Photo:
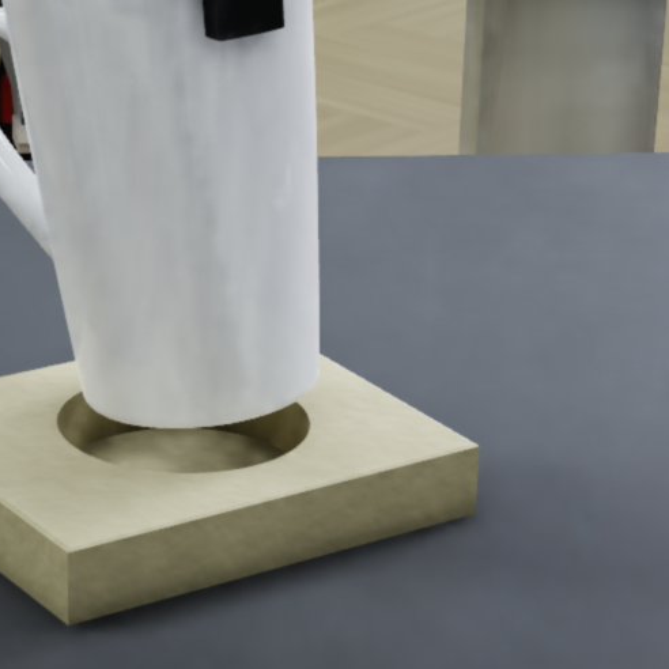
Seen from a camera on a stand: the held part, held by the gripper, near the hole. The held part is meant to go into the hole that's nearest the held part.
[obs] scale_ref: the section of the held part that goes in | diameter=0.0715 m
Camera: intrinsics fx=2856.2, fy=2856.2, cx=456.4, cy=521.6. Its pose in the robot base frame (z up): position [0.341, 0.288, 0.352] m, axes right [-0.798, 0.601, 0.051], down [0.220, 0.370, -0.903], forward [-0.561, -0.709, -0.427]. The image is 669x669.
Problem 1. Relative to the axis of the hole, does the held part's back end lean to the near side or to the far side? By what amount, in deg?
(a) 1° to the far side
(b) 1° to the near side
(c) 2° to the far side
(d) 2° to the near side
c
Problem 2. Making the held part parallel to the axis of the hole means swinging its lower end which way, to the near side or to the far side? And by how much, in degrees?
far side, 2°
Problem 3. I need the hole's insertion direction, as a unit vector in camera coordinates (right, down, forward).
[-0.05, 0.90, 0.43]
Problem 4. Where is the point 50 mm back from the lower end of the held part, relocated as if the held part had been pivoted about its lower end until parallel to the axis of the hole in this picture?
(204, 221)
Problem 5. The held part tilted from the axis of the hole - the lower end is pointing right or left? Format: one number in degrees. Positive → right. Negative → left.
7
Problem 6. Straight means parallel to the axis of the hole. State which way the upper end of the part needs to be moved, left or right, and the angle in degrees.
Right, 7 degrees
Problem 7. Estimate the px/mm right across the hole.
3.5
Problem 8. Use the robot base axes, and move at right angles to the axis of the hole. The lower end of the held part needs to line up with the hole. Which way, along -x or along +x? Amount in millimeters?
+x, 6.2 mm
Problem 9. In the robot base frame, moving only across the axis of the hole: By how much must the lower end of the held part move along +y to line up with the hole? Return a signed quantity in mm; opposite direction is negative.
0.3
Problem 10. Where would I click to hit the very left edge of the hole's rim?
(56, 418)
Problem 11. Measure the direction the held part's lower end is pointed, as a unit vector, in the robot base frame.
[-0.08, 0.09, -0.99]
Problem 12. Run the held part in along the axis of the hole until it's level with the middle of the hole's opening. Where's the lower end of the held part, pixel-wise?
(202, 415)
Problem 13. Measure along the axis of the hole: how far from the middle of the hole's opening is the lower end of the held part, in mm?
9.6 mm
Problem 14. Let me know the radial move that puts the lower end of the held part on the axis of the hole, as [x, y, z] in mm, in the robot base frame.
[6.2, 0.3, 0.0]
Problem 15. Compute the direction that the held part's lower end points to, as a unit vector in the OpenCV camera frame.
[0.07, 0.91, 0.40]
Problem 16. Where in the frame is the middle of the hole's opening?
(184, 420)
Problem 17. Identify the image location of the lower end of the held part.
(202, 385)
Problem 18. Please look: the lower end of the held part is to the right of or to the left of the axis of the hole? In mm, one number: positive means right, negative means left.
5.1
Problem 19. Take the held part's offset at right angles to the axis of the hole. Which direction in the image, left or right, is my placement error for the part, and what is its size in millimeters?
Right, 5.1 mm
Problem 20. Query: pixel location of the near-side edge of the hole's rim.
(183, 473)
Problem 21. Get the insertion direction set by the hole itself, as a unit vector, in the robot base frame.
[0.00, 0.00, -1.00]
